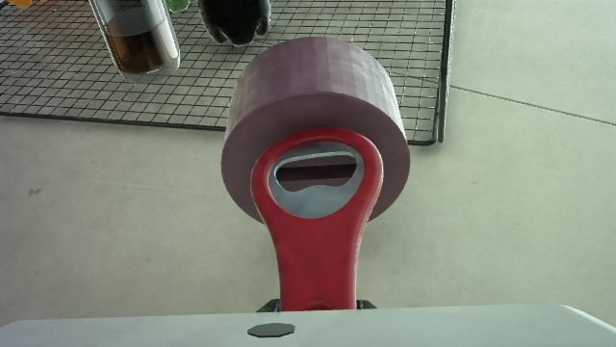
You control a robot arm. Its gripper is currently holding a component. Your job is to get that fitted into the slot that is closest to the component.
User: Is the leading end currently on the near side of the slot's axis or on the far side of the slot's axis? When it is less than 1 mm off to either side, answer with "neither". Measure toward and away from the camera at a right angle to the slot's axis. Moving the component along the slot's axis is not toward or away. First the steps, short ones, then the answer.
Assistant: Leading end at [315, 131], slot at [315, 172]
Gap along the axis ≈ 0.8 mm
Pushed straight in, it lands at [315, 130]
Its miss has a component of 42.0 px to the near side
Scale that way ≈ 1.94 px/mm
Offset = 42.0 / 1.94 = 21.6 mm
Answer: Near side
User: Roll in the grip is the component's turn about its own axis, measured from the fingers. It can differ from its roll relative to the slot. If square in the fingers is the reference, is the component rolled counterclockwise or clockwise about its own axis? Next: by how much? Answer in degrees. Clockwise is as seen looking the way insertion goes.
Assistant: Counterclockwise, 6°
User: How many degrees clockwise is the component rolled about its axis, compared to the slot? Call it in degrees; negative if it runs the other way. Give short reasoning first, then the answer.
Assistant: Across its leading end, its midline runs from [294, 134] to [336, 129]
Matched to the slot, that would run from [294, 132] to [336, 130]
So it's rolled about 6° counterclockwise
Answer: -6
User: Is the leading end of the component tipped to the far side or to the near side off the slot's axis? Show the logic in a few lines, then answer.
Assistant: If it were straight, the component would be seen about 37° from end-on
It's seen about 38° from end-on
Its tail end leans 38 - 37 = 1° to the far side, so its leading end points to the near side
Answer: Near side
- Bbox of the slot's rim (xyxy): [258, 163, 374, 181]
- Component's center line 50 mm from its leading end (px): [316, 230]
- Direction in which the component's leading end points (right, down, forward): [0.00, -0.68, 0.73]
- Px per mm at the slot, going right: 2.4
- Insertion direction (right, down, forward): [-0.01, -0.66, 0.75]
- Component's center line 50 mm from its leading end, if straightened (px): [319, 227]
